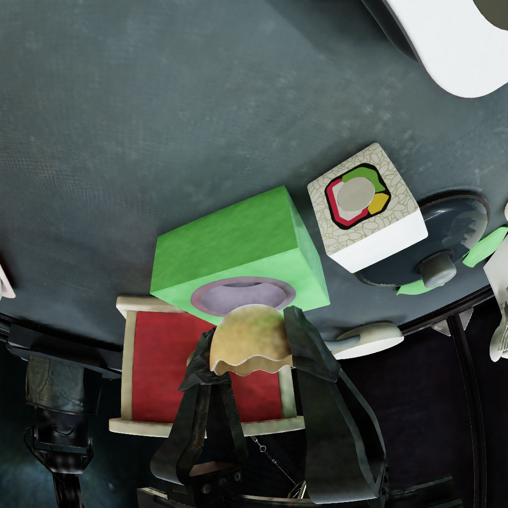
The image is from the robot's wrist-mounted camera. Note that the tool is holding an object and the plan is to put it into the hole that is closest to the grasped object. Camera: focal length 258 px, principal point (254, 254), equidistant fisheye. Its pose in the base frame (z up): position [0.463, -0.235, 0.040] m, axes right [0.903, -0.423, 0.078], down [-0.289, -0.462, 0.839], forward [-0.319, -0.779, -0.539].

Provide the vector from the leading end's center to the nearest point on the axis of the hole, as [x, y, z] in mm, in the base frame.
[-4.6, -0.2, 0.0]
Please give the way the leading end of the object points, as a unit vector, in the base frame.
[-0.01, -0.01, -1.00]
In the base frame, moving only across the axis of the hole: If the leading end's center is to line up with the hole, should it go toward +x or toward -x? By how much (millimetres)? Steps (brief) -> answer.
Move to the right ≈ -4.1 mm, along [0.91, -0.42, 0.00]
Move away from the viewer ≈ 2.1 mm, along [-0.42, -0.91, 0.00]
x: -4.1 × 0.91 + 2.1 × -0.42 = -4.6 mm
So: -x, 4.6 mm
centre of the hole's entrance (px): (243, 300)
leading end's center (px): (252, 307)
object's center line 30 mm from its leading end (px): (257, 368)
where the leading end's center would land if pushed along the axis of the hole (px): (251, 298)
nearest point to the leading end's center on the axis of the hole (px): (244, 309)
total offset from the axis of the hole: 4.6 mm
